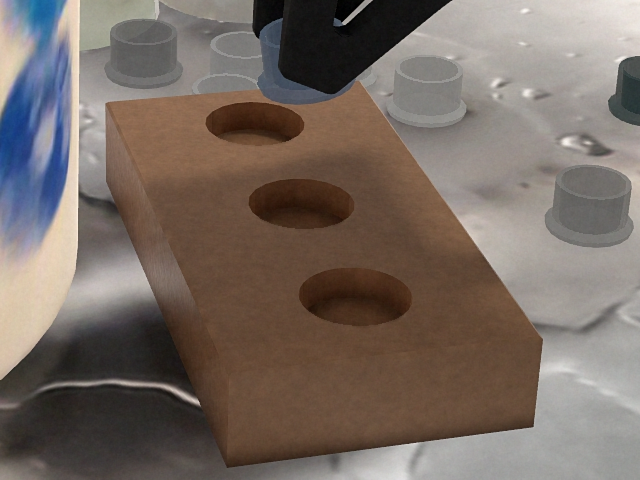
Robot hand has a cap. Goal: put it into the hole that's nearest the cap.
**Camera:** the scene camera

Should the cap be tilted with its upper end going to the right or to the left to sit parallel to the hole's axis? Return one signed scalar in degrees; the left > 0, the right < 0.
-8.2
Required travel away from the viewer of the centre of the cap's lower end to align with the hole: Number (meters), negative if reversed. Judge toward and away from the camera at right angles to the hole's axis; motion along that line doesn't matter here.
-0.0017
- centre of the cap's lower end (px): (307, 83)
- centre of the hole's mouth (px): (301, 203)
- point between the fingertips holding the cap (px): (291, 65)
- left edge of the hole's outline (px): (248, 201)
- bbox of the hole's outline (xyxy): [248, 178, 354, 228]
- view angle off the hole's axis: 61.9°
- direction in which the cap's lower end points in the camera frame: [0.10, 0.86, 0.50]
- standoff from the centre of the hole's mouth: 0.0303 m
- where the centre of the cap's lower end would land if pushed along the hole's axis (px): (302, 199)
